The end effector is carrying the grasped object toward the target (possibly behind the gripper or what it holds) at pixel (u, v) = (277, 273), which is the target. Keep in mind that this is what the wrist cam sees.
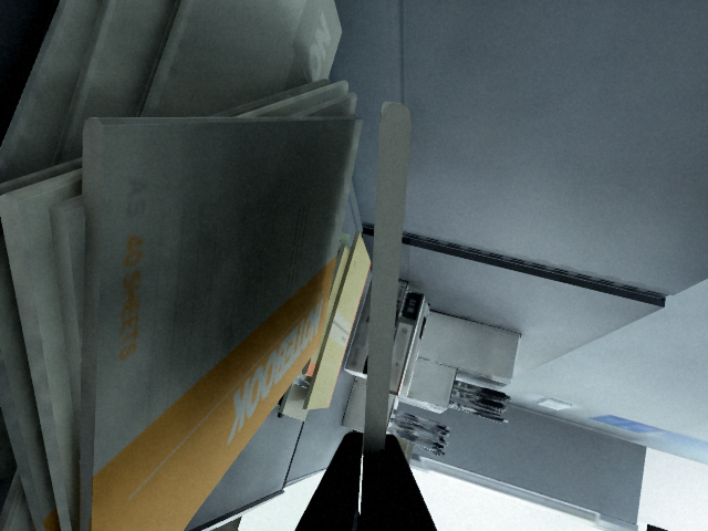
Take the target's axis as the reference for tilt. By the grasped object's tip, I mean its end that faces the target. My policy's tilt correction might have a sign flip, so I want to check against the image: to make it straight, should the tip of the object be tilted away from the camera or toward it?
The tip should be tilted away from the camera.

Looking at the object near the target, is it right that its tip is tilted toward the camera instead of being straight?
Yes

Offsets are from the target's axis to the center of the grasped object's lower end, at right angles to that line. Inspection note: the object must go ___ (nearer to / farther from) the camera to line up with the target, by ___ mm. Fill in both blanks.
Farther from, 5.7 mm

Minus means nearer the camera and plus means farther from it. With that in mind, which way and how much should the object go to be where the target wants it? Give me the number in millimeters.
+5.7 mm

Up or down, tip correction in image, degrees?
Up 12°
